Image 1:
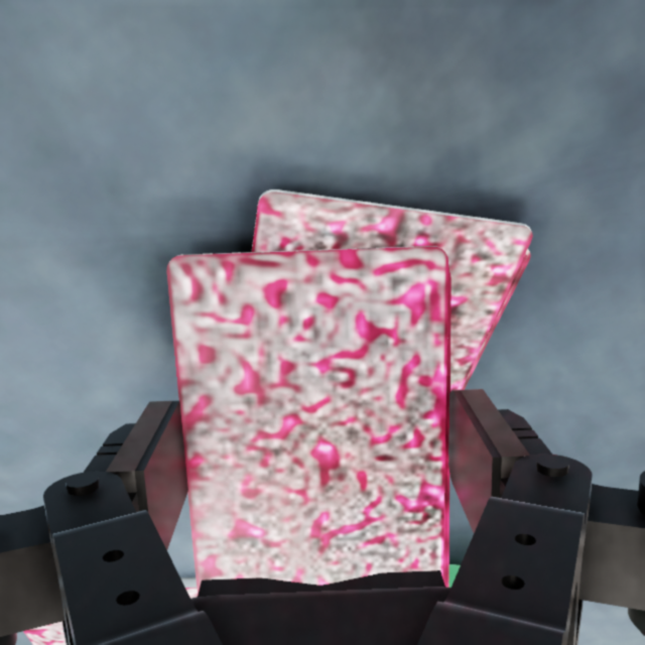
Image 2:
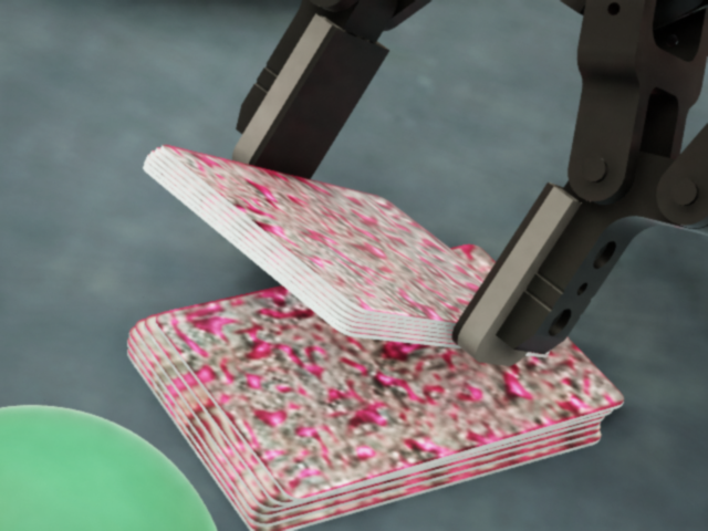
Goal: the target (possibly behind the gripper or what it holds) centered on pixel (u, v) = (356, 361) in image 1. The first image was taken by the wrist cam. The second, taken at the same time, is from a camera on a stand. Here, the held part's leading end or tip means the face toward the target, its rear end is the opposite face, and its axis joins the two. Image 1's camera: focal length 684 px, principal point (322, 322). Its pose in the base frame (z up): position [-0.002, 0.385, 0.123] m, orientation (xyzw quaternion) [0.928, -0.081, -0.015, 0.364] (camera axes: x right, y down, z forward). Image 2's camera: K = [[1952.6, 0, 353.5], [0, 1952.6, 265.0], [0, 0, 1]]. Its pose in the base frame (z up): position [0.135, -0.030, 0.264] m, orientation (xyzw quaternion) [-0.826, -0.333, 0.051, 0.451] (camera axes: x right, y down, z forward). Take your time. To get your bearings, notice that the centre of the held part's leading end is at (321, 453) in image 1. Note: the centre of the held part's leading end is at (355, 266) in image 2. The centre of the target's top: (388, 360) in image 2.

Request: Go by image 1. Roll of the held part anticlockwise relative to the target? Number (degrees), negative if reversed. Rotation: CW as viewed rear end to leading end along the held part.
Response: 13
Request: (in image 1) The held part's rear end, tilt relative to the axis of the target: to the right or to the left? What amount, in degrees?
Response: 1 degree right
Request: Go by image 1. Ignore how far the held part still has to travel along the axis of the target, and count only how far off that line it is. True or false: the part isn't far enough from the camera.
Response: False
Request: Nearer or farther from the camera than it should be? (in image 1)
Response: farther
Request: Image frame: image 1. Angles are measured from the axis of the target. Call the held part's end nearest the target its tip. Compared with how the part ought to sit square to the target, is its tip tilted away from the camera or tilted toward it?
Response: Away from the camera
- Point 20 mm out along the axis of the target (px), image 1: (362, 424)
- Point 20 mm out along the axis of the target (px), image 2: (410, 287)
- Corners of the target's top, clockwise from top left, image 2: (137, 314), (478, 241), (633, 404), (279, 506)
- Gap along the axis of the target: 22 mm
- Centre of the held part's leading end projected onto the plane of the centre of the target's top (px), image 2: (333, 346)
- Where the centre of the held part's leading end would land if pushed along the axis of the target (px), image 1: (319, 383)
